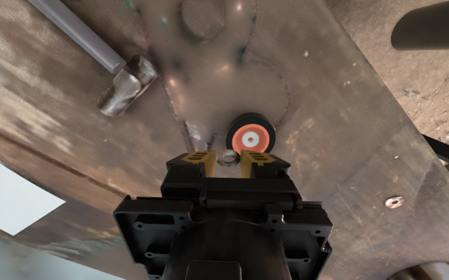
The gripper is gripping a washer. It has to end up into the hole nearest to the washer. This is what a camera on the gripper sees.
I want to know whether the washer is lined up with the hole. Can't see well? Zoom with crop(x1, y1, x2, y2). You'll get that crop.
crop(170, 60, 310, 200)
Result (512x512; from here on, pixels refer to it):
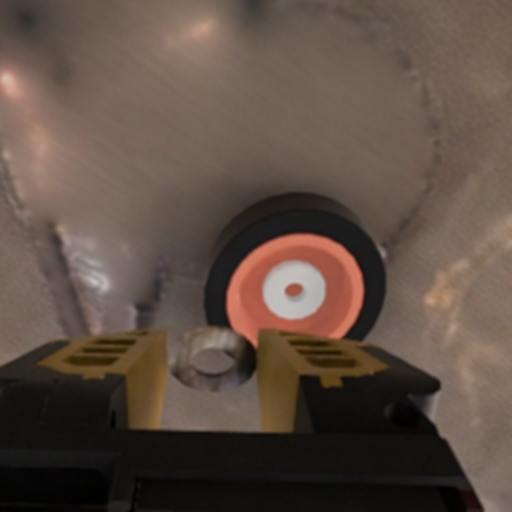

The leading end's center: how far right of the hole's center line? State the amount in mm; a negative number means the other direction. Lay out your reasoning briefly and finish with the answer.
Leading end at (213, 358), hole at (295, 300)
Gap along the axis ≈ 50.5 mm
Pushed straight in, it lands at (214, 280)
Its miss has a component of 78.0 px left
Scale that way ≈ 2.7 px/mm
Offset = 78.0 / 2.7 = 28.9 mm
So: -28.9

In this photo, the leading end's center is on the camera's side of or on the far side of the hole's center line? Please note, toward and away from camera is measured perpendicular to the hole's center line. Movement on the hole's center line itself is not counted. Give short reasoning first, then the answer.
Leading end at (213, 358), hole at (295, 300)
Gap along the axis ≈ 50.5 mm
Pushed straight in, it lands at (214, 280)
Its miss has a component of 29.4 px towards the camera
Scale that way ≈ 2.36 px/mm
Offset = 29.4 / 2.36 = 12.5 mm
So: Camera's side

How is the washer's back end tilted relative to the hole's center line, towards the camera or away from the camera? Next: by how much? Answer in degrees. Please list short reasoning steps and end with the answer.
If it were straight, the washer would be seen about 35° from end-on
It's seen about 47° from end-on
Its back end leans 47 - 35 = 12° away from the camera, so its leading end points towards the camera
So: Away, 12°
